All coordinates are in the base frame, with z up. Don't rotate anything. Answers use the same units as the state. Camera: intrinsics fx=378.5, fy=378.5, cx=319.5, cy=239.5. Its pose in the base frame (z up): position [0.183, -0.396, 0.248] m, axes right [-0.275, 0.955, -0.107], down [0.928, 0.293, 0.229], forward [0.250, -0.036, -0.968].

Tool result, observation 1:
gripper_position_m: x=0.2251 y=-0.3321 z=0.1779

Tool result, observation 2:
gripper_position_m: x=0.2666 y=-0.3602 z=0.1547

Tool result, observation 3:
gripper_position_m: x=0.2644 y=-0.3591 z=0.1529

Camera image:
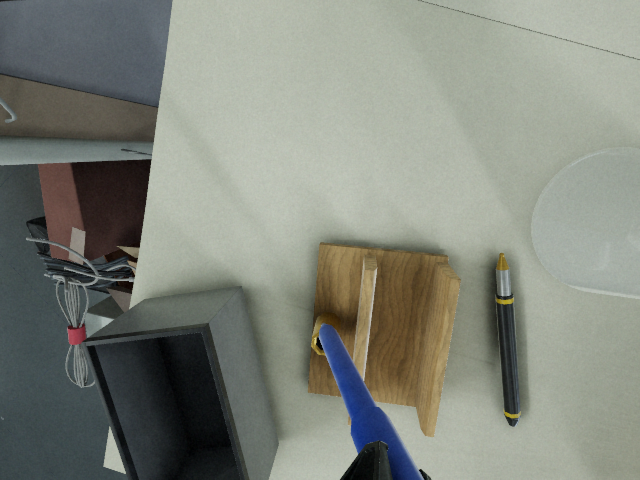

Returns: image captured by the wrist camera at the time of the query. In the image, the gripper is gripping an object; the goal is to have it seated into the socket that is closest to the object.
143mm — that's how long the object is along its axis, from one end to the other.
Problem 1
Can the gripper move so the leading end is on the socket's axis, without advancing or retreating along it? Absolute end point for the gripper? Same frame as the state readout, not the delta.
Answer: x=0.2781 y=-0.3544 z=0.1529
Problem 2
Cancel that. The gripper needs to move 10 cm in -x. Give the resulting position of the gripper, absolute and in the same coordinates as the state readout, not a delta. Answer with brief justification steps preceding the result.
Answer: Now at x=0.2644 y=-0.3591 z=0.1529
Move by x=-0.1000 y=0.0000 z=0.0000
x: 0.2644 - 0.1000 = 0.1644
y: -0.3591 + 0.0000 = -0.3591
z: 0.1529 + 0.0000 = 0.1529
Answer: x=0.1644 y=-0.3591 z=0.1529
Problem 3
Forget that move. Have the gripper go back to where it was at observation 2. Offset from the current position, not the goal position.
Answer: x=0.0022 y=-0.0011 z=0.0018
